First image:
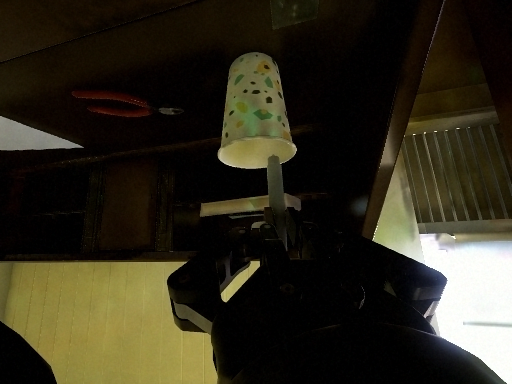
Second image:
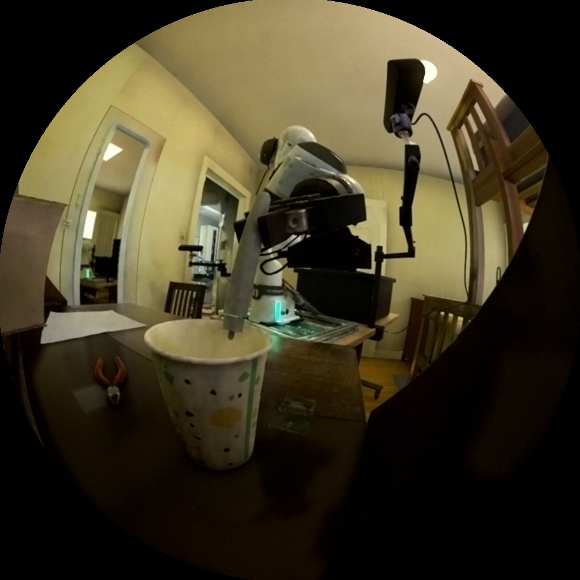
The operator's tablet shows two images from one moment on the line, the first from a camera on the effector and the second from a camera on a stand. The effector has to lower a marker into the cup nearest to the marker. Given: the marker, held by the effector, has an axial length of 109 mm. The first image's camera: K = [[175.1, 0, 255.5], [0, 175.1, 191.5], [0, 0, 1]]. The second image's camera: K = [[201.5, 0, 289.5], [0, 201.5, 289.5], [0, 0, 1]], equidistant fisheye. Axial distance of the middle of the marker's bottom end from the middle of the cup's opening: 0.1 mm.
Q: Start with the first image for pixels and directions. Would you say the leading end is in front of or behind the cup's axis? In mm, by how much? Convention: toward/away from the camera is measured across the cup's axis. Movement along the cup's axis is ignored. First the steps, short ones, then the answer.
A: The first image: leading end at (273, 154), cup at (257, 156)
The second image: leading end at (230, 340), cup at (208, 334)
Let g be the gap along the axis, d the offset away from the first image's camera, and s the offset to the right in the first image
s ≈ 18.3 mm
In the first image it looks -0.7 mm out along the axis: 0.93 g + 0.37 d - 0.02 s = -0.7
In the second image it looks 14.0 mm across the axis (right is positive): -0.71 d + 0.71 s = 14.0
Solving: g = 0.2 mm, d = -1.4 mm
=> in front, 1.4 mm

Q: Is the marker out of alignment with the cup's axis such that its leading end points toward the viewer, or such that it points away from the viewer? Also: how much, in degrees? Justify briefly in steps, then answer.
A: If it were straight, the marker would be seen about 68° from end-on
It's seen about 54° from end-on
Its rear end leans 68 - 54 = 14° toward the viewer, so its leading end points away from the viewer
=> away, 14°
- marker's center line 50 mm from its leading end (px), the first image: (276, 194)
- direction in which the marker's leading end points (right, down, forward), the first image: [-0.02, -0.91, 0.41]
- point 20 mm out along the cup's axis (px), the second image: (209, 305)
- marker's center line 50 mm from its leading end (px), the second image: (245, 265)
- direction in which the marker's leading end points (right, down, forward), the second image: [-0.16, 0.97, -0.18]
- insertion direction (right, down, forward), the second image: [-0.08, 1.00, 0.06]
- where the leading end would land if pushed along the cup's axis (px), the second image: (230, 340)
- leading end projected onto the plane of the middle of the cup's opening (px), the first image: (273, 154)

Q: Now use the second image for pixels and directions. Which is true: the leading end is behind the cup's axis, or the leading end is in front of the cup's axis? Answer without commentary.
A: in front

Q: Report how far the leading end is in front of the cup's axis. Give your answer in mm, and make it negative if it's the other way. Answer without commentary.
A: 11.1

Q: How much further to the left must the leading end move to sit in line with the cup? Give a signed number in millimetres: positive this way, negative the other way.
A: 14.6
